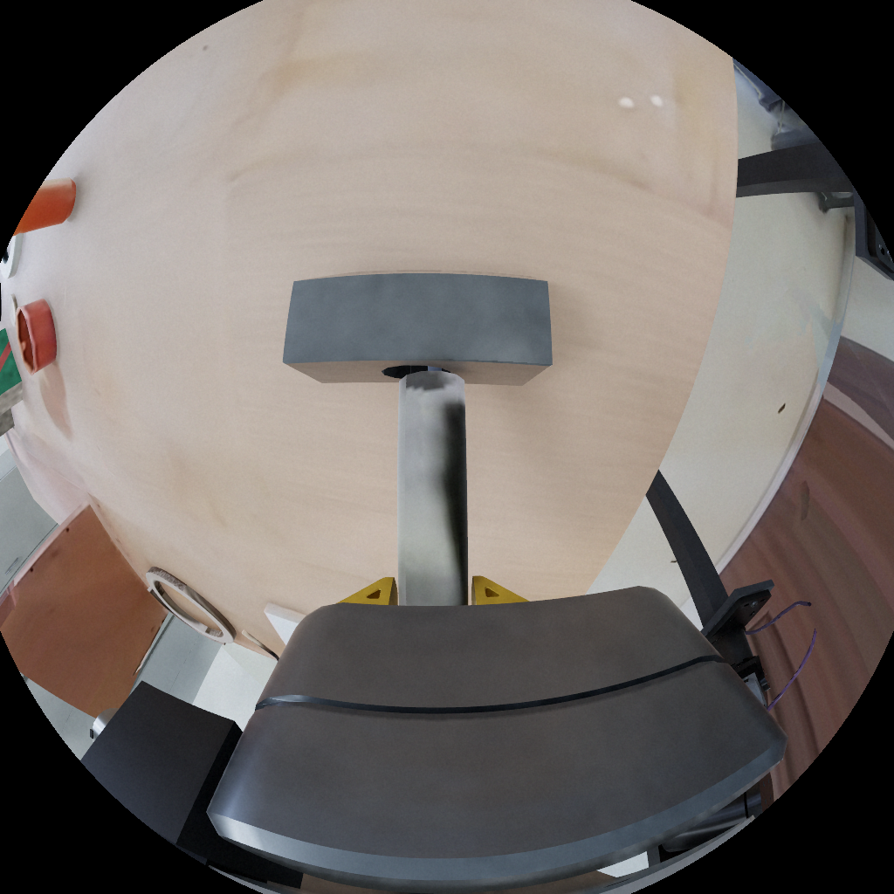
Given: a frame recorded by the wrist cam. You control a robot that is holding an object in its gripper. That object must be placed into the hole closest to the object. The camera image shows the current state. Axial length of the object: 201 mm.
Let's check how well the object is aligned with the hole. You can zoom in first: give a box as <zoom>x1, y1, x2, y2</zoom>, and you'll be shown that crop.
<zoom>310, 280, 610, 580</zoom>
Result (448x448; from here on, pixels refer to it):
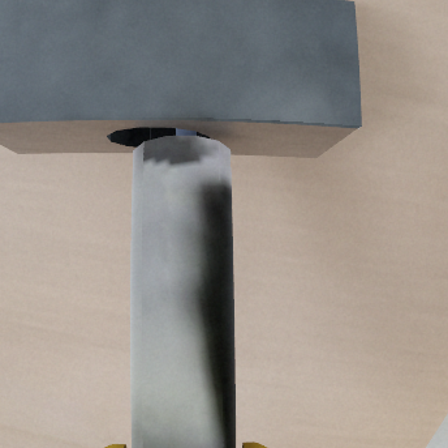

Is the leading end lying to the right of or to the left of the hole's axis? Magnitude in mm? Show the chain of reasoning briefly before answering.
Leading end at [182, 153], hole at [158, 139]
Gap along the axis ≈ 4.1 mm
Pushed straight in, it lands at [182, 139]
Its miss has a component of 23.7 px to the right
Scale that way ≈ 3.63 px/mm
Offset = 23.7 / 3.63 = 6.5 mm
Final answer: Right, 6.5 mm

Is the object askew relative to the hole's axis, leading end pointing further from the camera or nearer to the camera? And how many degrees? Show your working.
If it were straight, the object would be seen about 79° from end-on
It's seen about 68° from end-on
Its rear end leans 79 - 68 = 11° nearer to the camera, so its leading end points further from the camera
Final answer: Further, 11°

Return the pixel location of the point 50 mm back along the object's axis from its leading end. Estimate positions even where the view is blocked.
[179, 340]

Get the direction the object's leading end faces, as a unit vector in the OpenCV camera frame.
[0.00, -0.98, 0.18]
